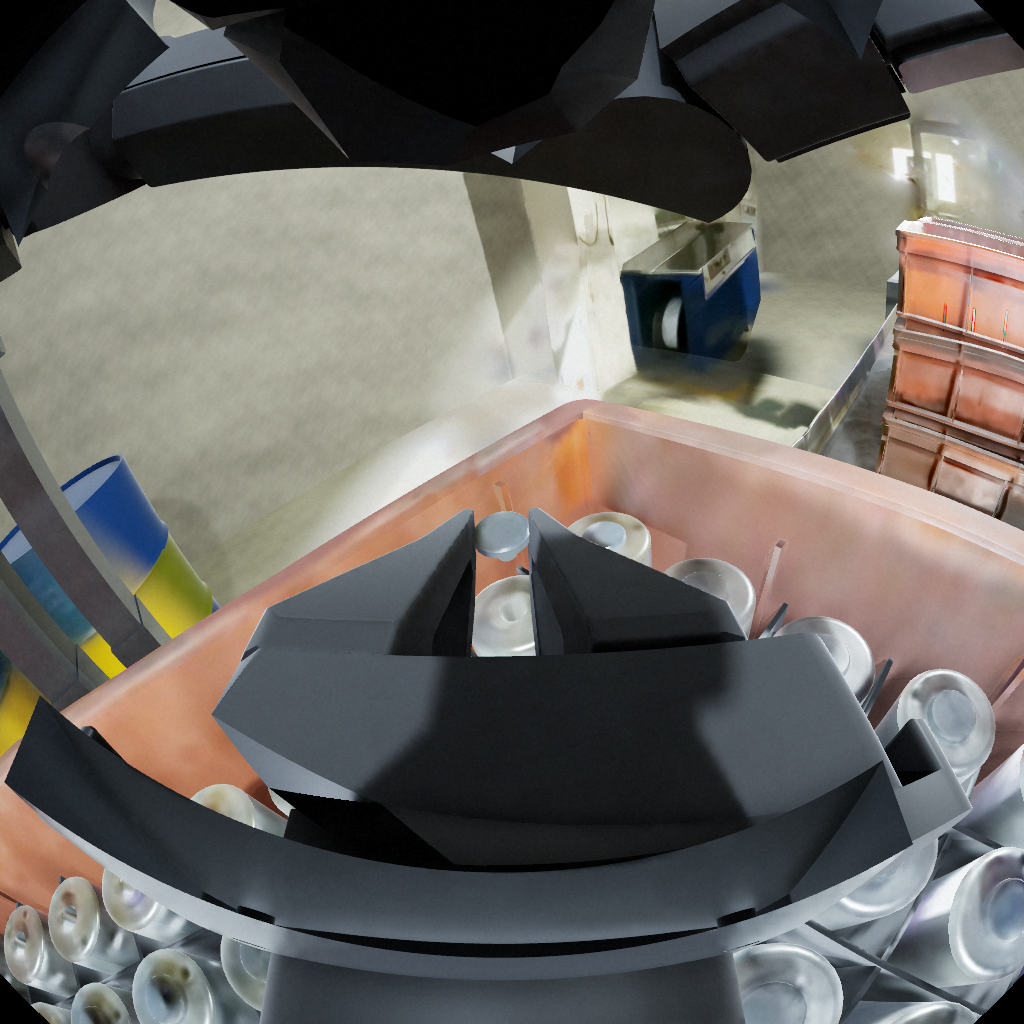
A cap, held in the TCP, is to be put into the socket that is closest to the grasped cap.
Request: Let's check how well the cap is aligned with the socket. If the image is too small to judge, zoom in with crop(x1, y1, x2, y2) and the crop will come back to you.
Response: crop(450, 510, 610, 670)
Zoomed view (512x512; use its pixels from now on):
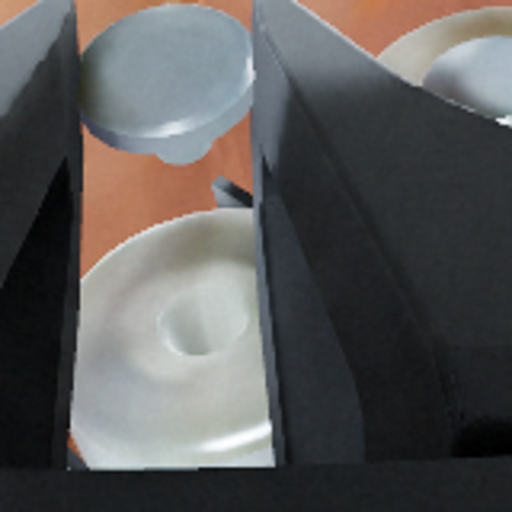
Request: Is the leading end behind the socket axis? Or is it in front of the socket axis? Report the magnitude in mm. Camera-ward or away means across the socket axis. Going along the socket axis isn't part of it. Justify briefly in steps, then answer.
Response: Leading end at x=183, y=142, socket at x=202, y=320
Gap along the axis ≈ 25.6 mm
Pushed straight in, it lands at x=241, y=336
Its miss has a component of 26.7 px toward the viewer
Scale that way ≈ 7.3 px/mm
Offset = 26.7 / 7.3 = 3.7 mm
Answer: in front, 3.7 mm
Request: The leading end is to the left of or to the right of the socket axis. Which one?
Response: right
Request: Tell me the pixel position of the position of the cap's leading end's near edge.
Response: x=190, y=164
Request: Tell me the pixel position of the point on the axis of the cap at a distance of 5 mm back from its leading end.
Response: x=172, y=102
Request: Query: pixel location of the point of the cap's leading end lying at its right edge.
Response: x=213, y=134
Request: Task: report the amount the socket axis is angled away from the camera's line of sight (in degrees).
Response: 44°
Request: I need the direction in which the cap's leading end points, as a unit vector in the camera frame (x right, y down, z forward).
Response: [0.17, 0.74, 0.65]
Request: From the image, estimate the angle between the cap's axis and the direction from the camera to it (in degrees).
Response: 45°
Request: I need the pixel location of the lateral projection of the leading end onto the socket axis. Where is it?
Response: x=141, y=128
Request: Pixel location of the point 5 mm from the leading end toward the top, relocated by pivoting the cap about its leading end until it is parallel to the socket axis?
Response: x=170, y=98
